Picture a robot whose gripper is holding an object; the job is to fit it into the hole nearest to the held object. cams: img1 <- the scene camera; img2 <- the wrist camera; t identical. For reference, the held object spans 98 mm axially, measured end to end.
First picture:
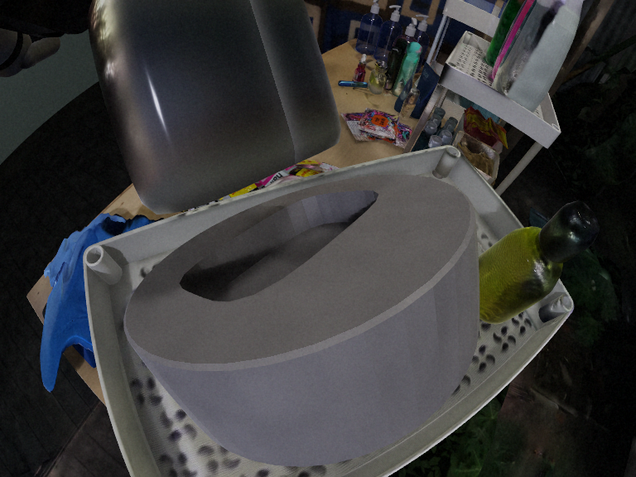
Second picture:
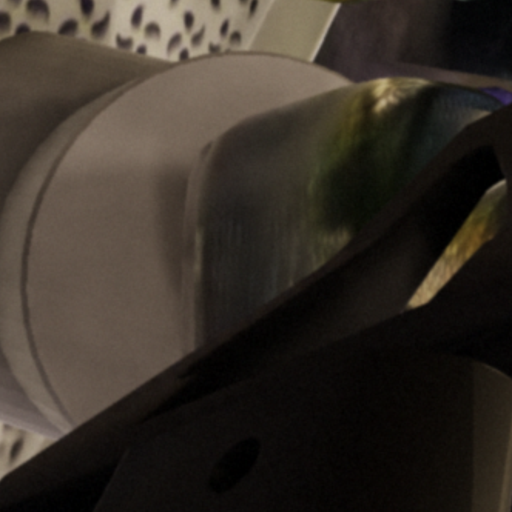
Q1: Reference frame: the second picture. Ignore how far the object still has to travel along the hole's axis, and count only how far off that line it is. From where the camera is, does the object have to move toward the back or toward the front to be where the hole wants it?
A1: back
